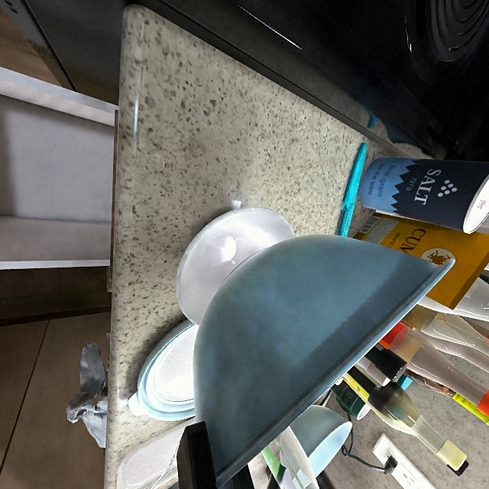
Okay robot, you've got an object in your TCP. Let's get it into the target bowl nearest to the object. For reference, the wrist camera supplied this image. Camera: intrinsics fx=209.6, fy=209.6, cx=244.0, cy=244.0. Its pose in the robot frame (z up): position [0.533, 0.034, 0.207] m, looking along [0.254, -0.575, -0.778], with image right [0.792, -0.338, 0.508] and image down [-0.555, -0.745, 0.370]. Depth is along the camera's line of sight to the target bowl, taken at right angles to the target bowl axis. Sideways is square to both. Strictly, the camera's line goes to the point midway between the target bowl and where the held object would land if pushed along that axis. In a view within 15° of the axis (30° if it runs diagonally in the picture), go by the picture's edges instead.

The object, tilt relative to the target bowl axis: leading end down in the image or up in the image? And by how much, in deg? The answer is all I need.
up, 6.0 deg
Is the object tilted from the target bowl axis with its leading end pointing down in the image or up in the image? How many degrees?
up, 6.0 deg
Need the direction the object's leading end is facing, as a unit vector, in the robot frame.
[0.03, 0.31, -0.95]
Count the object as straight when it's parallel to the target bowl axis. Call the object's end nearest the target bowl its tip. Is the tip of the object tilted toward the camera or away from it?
toward
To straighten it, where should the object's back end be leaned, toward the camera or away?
It should be leaned toward the camera.
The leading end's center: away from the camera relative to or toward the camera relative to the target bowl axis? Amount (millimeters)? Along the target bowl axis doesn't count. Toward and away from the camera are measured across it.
toward, 5.0 mm
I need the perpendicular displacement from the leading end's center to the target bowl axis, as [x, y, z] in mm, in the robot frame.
[0.0, -5.1, 0.0]
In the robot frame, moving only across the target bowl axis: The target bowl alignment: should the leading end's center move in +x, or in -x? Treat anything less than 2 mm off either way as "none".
none
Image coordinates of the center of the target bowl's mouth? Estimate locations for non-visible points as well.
(244, 274)
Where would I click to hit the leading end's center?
(255, 282)
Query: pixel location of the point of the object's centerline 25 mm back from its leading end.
(274, 304)
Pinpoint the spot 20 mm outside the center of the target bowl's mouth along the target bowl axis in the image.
(256, 285)
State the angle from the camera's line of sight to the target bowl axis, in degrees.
44.1 deg
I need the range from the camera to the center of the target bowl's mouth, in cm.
20.2 cm
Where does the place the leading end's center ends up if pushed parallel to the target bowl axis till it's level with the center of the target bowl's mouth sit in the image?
(242, 270)
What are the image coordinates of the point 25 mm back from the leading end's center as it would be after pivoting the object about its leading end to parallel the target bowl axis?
(273, 299)
